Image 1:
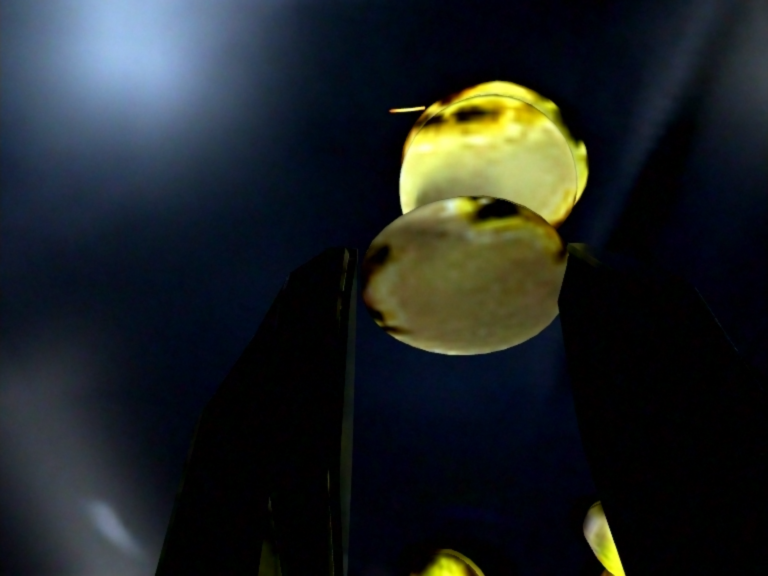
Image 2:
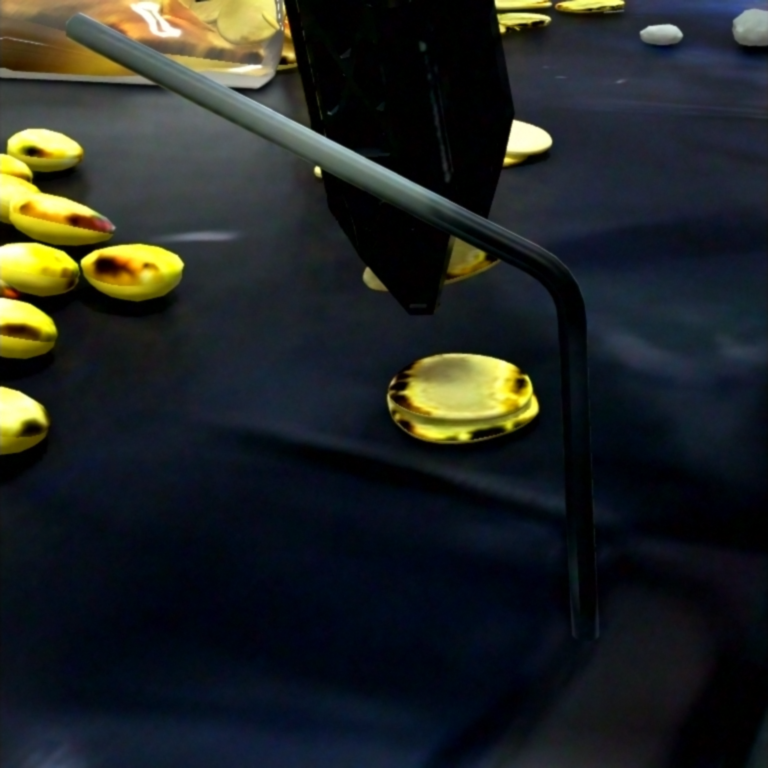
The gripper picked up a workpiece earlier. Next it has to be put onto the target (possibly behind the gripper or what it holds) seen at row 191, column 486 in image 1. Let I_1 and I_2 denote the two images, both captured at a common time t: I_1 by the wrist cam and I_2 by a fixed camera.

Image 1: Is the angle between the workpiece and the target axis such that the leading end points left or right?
right
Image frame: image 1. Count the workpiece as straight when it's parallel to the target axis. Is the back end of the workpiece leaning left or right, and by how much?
Left, 2°
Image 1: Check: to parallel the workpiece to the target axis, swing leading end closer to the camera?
no
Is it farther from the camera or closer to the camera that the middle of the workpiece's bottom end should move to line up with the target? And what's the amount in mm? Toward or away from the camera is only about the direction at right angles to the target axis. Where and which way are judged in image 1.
closer, 5.0 mm
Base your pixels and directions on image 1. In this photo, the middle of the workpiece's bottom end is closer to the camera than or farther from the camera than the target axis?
farther
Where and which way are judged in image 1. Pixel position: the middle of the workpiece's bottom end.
(466, 276)
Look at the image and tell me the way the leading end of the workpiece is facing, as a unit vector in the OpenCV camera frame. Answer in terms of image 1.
[0.09, -0.65, 0.75]
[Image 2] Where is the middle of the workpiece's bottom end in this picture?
(435, 269)
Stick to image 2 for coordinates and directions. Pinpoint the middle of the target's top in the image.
(455, 380)
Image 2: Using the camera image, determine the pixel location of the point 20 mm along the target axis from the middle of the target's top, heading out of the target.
(454, 298)
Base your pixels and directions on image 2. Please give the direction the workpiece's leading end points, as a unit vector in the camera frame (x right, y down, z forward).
[0.22, 0.91, 0.34]
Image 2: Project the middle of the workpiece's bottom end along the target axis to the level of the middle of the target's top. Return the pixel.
(436, 371)
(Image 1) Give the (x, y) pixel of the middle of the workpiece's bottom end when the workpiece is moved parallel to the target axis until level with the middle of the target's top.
(464, 217)
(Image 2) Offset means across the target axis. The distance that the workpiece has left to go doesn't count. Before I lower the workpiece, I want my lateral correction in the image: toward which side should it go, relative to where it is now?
The right.
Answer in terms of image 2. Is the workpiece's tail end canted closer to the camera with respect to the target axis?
no
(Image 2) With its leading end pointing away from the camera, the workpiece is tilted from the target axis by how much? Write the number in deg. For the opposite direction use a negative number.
-3
